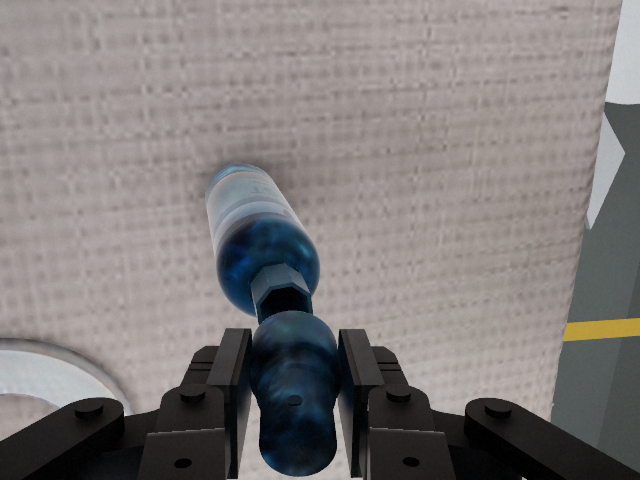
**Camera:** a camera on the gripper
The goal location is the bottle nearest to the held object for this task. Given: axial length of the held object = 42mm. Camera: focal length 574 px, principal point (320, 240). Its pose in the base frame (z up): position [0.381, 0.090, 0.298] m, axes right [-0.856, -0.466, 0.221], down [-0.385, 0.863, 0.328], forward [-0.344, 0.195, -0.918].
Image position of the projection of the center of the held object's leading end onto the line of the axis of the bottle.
(296, 339)
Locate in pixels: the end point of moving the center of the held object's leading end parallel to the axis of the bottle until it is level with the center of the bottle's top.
(283, 316)
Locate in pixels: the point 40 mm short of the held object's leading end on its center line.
(293, 441)
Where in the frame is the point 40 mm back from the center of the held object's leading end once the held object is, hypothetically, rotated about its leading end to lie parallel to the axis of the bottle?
(327, 435)
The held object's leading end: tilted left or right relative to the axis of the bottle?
right
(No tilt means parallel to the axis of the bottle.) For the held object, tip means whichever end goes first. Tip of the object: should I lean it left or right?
Left.
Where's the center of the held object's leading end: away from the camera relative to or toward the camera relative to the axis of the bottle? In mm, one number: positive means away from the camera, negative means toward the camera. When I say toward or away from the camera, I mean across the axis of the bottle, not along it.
2
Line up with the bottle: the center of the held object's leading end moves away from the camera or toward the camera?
toward
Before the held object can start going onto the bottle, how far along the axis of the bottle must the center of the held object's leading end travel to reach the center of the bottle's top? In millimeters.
19 mm
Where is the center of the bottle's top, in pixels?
(285, 310)
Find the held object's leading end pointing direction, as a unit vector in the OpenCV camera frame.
[-0.03, -0.35, 0.94]
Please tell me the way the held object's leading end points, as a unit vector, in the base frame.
[-0.16, -0.10, -0.98]
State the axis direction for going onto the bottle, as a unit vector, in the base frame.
[0.00, 0.00, -1.00]
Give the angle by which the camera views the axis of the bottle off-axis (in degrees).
28°
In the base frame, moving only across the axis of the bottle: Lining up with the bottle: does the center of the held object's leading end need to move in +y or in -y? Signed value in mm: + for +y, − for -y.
-2
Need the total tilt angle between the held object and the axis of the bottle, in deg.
11°
